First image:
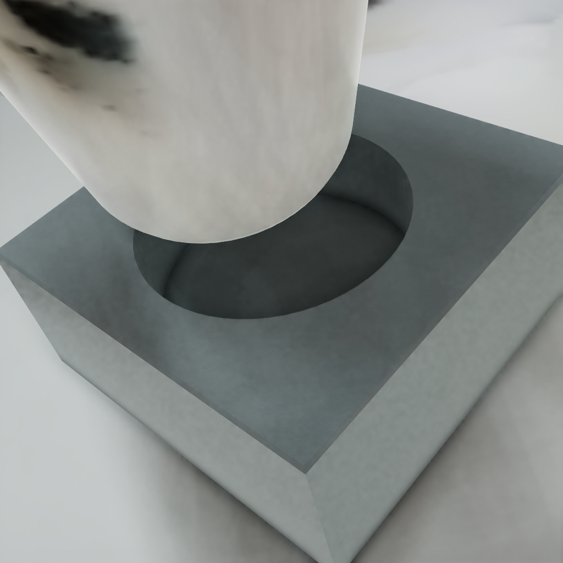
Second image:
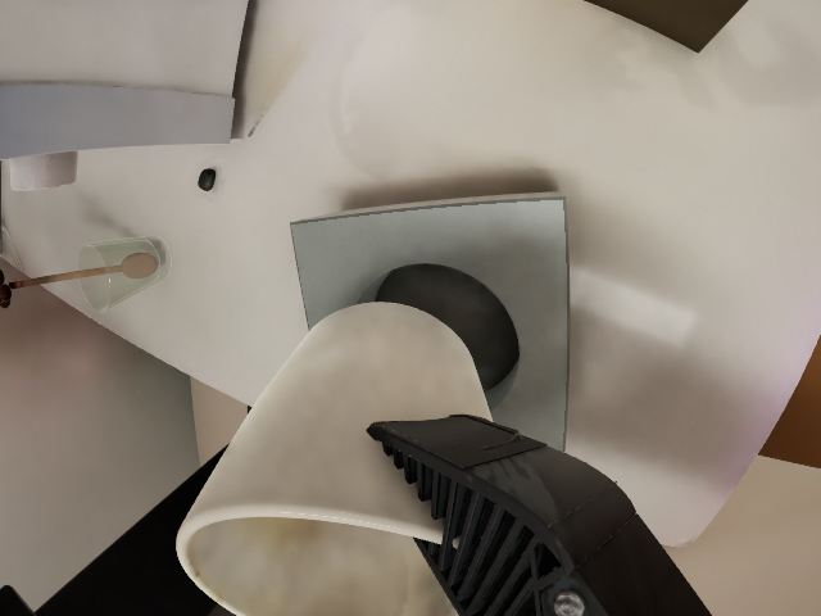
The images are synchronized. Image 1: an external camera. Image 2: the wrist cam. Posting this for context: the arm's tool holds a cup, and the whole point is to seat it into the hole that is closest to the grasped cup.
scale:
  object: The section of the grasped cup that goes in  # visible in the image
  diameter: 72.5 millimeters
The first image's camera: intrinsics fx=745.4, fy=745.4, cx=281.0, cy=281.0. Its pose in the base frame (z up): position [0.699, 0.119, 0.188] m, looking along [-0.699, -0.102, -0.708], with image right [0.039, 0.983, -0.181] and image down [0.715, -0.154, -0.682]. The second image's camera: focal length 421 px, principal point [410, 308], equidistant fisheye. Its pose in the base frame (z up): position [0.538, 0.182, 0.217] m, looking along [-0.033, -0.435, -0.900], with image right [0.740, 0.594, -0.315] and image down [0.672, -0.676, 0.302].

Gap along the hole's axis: 22.2 mm
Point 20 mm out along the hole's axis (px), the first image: [254, 149]
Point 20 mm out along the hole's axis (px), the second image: [414, 372]
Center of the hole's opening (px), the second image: [429, 351]
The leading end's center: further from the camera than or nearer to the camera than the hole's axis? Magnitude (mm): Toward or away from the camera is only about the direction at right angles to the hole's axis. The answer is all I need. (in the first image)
Further, 8.1 mm
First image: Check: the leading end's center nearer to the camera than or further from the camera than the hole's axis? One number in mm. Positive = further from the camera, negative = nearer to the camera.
8.1
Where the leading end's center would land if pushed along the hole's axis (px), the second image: [404, 354]
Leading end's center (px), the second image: [385, 377]
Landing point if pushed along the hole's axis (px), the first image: [236, 200]
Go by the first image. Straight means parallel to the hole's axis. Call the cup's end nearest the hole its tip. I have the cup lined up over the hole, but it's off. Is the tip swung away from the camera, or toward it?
Away from the camera.
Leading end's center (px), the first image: [216, 132]
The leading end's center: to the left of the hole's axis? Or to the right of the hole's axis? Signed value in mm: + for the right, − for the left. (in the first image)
-7.8
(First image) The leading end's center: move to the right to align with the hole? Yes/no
Yes
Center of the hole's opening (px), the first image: [269, 210]
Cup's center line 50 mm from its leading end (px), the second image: [368, 479]
